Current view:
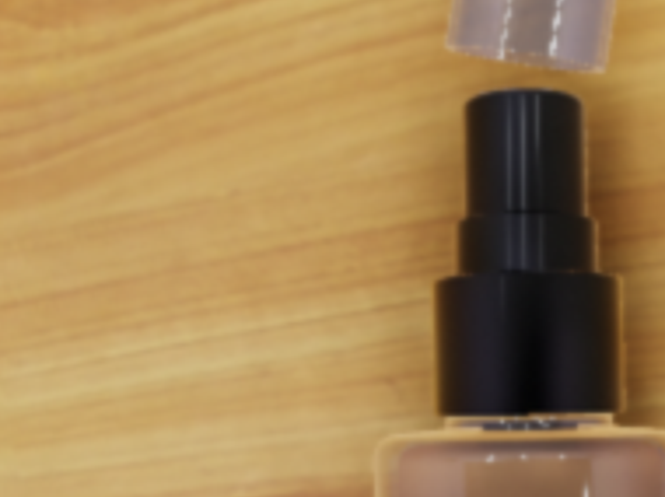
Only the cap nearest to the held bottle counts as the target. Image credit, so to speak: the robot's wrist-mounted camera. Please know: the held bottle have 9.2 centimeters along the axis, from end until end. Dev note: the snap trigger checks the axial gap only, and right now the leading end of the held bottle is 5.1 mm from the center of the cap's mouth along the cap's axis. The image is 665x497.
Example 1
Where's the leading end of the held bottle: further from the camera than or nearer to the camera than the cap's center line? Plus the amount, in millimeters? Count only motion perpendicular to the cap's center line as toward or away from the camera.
Can't tell exactly from this view: somewhere between 3 mm nearer and 21 mm further. A closer look or another angle would help.
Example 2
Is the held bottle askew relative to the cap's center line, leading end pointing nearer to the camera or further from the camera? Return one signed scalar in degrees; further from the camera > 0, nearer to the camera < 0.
12
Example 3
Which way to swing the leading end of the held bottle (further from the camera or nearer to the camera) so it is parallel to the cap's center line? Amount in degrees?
nearer, 12°
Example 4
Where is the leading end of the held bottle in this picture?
[523, 101]
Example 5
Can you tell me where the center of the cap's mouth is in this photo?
[524, 59]
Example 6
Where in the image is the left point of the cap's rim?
[450, 48]
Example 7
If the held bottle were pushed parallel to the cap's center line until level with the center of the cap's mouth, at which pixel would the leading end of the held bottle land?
[529, 60]
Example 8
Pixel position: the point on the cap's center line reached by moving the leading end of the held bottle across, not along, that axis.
[518, 100]
